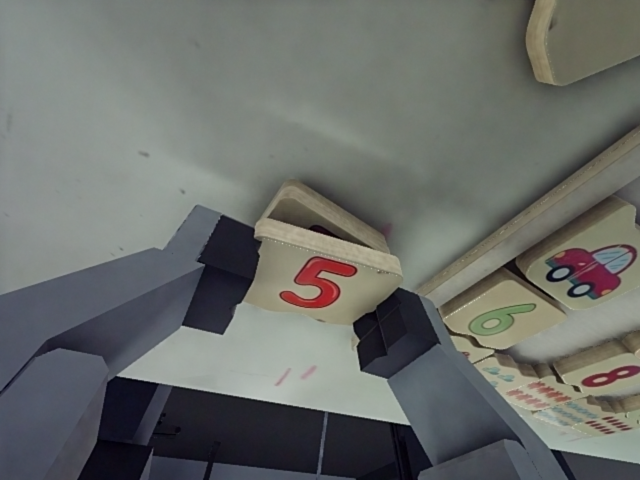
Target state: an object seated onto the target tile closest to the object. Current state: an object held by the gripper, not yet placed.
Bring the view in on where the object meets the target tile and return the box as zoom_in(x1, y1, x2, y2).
zoom_in(200, 140, 440, 380)
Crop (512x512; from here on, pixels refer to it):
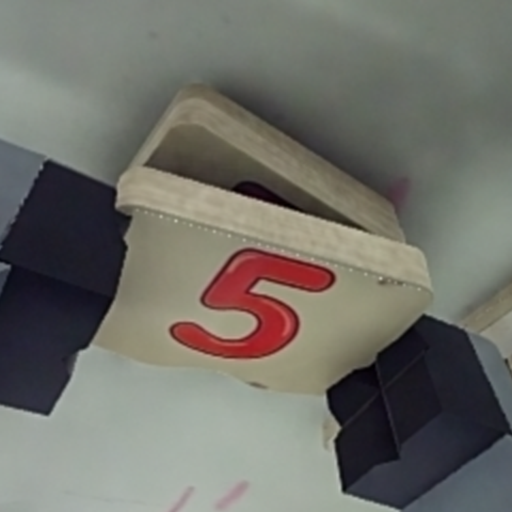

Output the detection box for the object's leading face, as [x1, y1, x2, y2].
[86, 159, 434, 367]

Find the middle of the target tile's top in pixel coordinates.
(242, 266)

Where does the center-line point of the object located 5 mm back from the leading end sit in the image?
(243, 317)

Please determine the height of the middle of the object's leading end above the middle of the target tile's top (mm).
3.0 mm

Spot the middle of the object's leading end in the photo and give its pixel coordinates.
(245, 283)

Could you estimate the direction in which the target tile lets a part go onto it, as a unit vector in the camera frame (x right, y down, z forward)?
[0.02, -0.62, 0.79]

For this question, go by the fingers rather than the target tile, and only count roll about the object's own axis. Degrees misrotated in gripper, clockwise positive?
-9°

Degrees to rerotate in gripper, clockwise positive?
+9°

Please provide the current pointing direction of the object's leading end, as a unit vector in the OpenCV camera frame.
[0.05, -0.70, 0.71]

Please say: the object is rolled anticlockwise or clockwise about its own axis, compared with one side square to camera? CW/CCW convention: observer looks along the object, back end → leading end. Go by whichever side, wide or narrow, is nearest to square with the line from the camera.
clockwise

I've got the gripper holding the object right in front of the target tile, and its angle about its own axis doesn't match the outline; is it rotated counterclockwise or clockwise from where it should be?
It's rotated 16° counterclockwise from where it should be.

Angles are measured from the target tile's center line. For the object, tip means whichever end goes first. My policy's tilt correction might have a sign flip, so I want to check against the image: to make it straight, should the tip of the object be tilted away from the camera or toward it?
The tip should be tilted away from the camera.

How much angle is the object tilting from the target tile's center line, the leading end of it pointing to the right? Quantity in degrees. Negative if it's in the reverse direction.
1
